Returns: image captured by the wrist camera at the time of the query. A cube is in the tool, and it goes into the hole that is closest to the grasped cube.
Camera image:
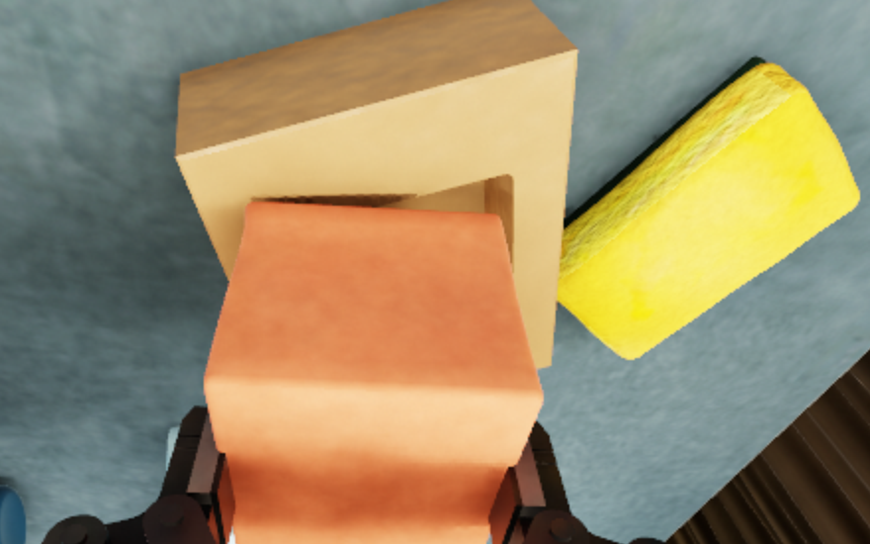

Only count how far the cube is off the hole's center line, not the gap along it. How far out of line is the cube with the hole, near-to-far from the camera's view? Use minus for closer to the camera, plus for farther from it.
-9.5 mm
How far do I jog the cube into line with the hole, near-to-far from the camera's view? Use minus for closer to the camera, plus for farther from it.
+9.5 mm
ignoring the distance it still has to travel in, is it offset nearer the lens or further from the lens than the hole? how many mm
nearer the lens, 9.5 mm
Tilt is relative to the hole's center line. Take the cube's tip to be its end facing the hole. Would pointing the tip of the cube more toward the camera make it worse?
No
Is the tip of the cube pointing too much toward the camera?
No
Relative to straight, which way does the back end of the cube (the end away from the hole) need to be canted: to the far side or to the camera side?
Far side
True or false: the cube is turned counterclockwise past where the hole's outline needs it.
False
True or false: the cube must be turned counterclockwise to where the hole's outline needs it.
True
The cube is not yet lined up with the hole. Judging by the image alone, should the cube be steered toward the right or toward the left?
Toward the right
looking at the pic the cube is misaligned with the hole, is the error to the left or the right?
to the left
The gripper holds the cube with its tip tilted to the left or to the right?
The tip is tilted to the right.
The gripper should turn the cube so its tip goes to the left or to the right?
So the tip goes to the left.
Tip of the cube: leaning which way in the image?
Right
